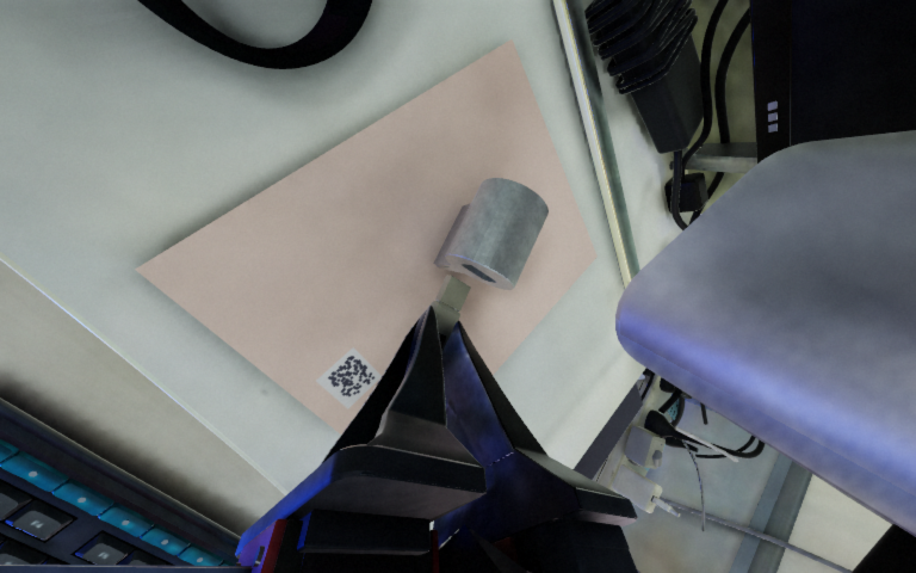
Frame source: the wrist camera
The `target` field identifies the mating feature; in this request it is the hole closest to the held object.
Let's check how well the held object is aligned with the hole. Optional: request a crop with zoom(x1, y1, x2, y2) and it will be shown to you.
zoom(410, 230, 530, 350)
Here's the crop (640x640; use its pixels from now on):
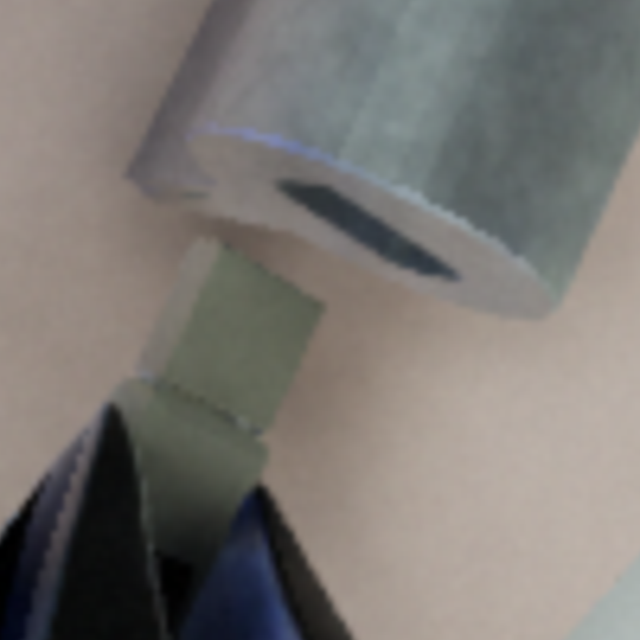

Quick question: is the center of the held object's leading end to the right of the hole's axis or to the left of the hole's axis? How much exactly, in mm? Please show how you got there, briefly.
Leading end at [261, 271], hole at [367, 230]
Gap along the axis ≈ 6.9 mm
Pushed straight in, it lands at [297, 197]
Its miss has a component of 77.9 px left
Scale that way ≈ 12.07 px/mm
Offset = 77.9 / 12.07 = 6.5 mm
=> 6.5 mm left

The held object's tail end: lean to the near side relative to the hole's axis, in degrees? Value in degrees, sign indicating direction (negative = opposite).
1
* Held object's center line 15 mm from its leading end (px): [185, 437]
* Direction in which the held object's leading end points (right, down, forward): [0.41, -0.90, 0.14]
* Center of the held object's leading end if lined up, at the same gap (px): [332, 305]
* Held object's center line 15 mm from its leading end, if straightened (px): [181, 435]
